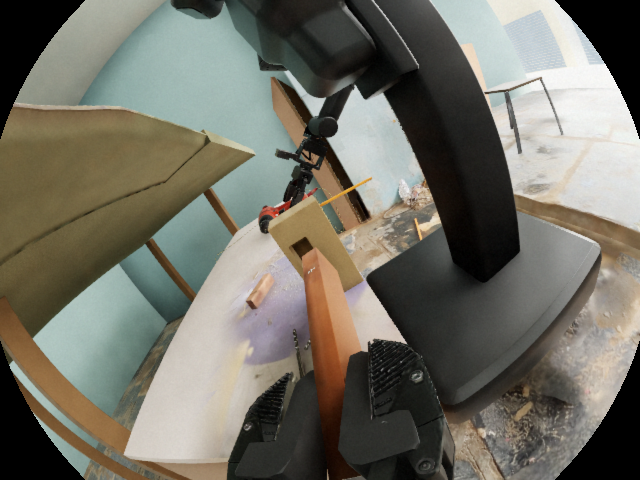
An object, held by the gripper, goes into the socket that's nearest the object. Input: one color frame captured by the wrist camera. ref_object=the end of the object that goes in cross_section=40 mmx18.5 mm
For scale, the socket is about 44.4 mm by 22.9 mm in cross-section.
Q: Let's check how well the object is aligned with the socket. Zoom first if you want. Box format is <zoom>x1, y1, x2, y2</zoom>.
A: <zoom>250, 170, 420, 340</zoom>
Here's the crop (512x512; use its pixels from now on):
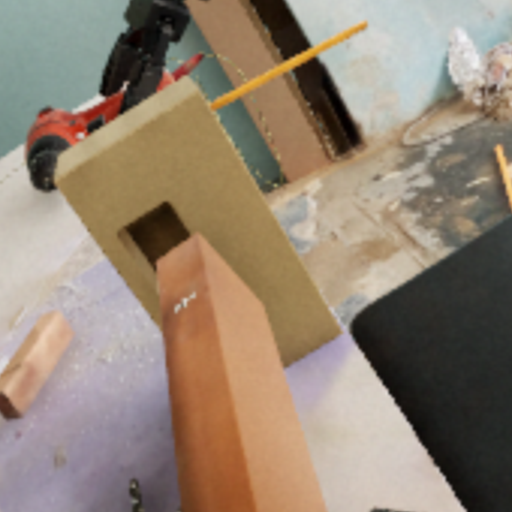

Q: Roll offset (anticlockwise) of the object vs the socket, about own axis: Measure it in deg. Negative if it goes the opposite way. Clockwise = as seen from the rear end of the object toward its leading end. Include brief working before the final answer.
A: Across its leading end, its midline runs from (190, 299) to (232, 270)
Matched to the socket, that would run from (188, 297) to (234, 272)
So it's rolled about 7° anticlockwise
So: 7

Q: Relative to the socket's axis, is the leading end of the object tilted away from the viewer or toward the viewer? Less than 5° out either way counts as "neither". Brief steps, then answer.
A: Leading end at (211, 285)
50 mm back along its center line: (231, 378)
If it were straight, that would be at (236, 358)
The difference has a component of 18.8 px away from the viewer
At about 2.9 px/mm, that's 18.8 / 2.9 = 6.5 mm
Its rear end leans asin(6.5 / 50) = 7° that way, so its leading end points toward the viewer
So: toward

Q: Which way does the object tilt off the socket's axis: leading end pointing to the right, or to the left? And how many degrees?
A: right, 4°

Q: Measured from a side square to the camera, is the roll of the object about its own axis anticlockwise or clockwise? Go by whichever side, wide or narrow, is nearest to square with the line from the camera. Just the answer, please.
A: anticlockwise

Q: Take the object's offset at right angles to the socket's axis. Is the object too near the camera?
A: No

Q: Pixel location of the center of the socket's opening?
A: (173, 263)

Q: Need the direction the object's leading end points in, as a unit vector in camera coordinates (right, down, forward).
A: [-0.11, -0.45, 0.89]

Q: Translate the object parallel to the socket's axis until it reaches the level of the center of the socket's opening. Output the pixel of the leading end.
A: (203, 261)
